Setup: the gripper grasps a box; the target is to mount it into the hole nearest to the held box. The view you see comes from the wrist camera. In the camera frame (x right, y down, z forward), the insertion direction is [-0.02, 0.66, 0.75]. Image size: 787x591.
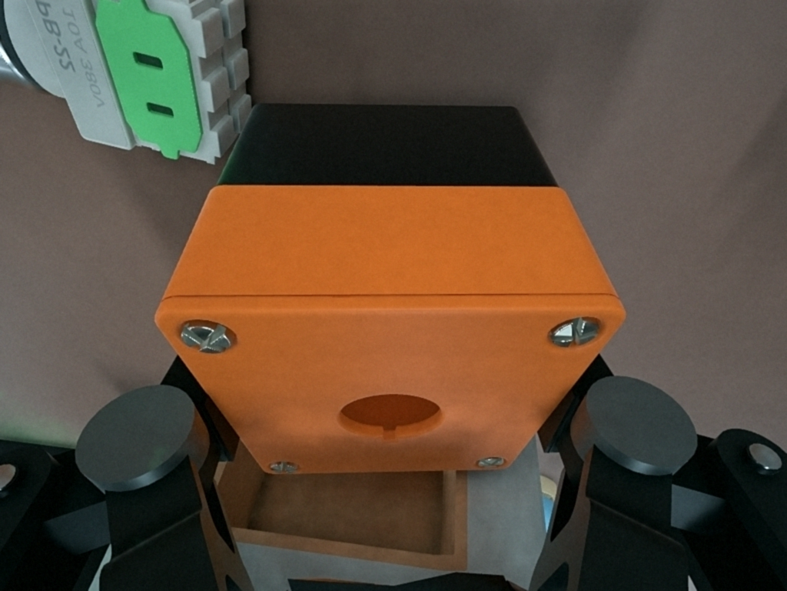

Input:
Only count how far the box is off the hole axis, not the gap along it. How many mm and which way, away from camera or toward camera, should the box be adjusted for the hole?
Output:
13.4 mm toward the camera.
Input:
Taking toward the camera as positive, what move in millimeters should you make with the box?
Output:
13.4 mm
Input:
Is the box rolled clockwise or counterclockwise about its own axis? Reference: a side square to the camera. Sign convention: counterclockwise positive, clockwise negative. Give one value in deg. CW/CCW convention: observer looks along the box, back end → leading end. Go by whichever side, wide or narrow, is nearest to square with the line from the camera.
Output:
+2
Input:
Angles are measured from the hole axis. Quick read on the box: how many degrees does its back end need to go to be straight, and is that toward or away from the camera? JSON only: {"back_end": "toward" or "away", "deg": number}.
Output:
{"back_end": "away", "deg": 2}
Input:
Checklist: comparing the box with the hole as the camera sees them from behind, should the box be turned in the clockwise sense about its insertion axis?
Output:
Yes
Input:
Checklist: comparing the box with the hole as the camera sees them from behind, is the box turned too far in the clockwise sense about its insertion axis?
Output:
No
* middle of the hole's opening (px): (349, 424)
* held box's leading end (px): (386, 371)
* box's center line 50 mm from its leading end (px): (388, 272)
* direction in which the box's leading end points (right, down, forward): [-0.03, 0.64, 0.77]
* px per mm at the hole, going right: 3.0
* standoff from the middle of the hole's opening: 10.0 mm
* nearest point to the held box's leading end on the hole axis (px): (347, 411)
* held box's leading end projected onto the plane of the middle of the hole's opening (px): (386, 386)
